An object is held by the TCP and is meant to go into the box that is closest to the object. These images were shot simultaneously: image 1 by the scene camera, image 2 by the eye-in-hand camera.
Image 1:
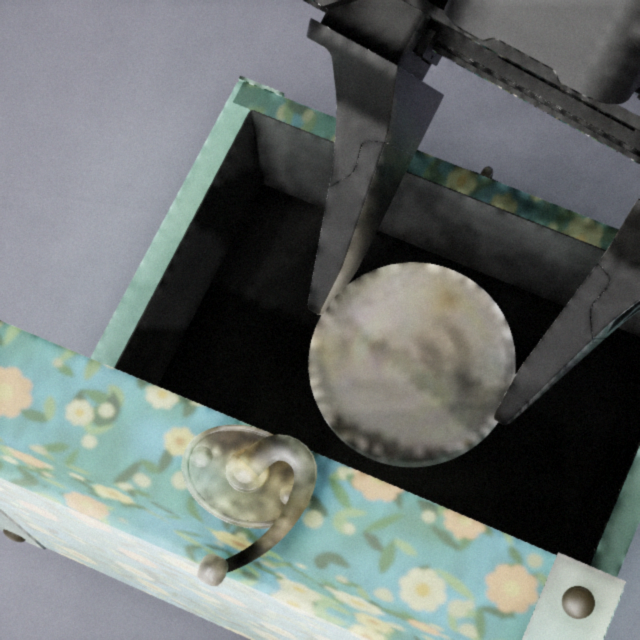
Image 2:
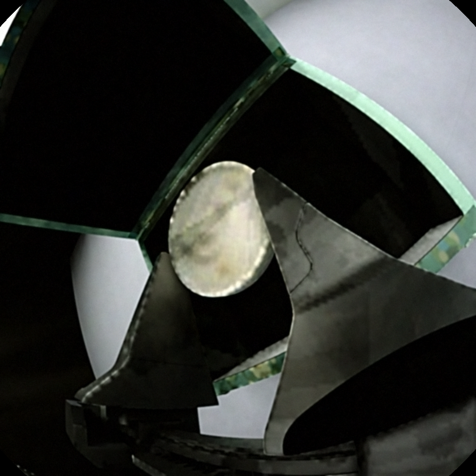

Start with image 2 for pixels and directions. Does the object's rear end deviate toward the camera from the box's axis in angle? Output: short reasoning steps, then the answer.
If it were straight, the object would be seen about 39° from end-on
It's seen about 43° from end-on
Its rear end leans 43 - 39 = 4° away from the camera, so its leading end points toward the camera
Final answer: No
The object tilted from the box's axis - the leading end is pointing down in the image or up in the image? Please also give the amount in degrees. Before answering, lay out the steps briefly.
Leading end at [222, 229]
10 mm back along its center line: [206, 225]
If it were straight, that would be at [206, 227]
The difference has a component of 2.2 px up in the image
At about 2.5 px/mm, that's 2.2 / 2.5 = 0.9 mm
Its rear end leans asin(0.9 / 10) = 5° that way, so its leading end points down in the image
Final answer: Down, 5°
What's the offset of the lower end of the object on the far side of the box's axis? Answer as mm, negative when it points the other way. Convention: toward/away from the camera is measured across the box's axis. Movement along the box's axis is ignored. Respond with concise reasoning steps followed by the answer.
Image 2: leading end at [222, 229], box at [250, 232]
Image 1: leading end at [412, 368], box at [400, 349]
Let g be the gap along the axis, d the offset away from image 2's camera, and s the offset downward in image 2
s ≈ 0.5 mm
In image 2 it looks 12.3 mm out along the axis: 0.53 g + 0.85 d = 12.3
In image 1 it looks -5.1 mm out along the axis: 0.35 g - 0.88 d + 0.32 s = -5.1
Solving: g = 8.3 mm, d = 9.3 mm
Final answer: 9.3
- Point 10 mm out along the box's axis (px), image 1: [400, 337]
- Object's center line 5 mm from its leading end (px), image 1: [411, 363]
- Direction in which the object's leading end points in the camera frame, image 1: [0.10, 0.28, 0.95]
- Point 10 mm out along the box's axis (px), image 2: [237, 230]
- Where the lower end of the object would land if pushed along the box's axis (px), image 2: [233, 231]
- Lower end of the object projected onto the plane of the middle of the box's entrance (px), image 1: [412, 378]
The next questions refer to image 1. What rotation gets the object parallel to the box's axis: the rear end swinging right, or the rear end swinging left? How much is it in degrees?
Right, 4°
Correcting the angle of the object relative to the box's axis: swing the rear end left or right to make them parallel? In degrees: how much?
Right, 4°
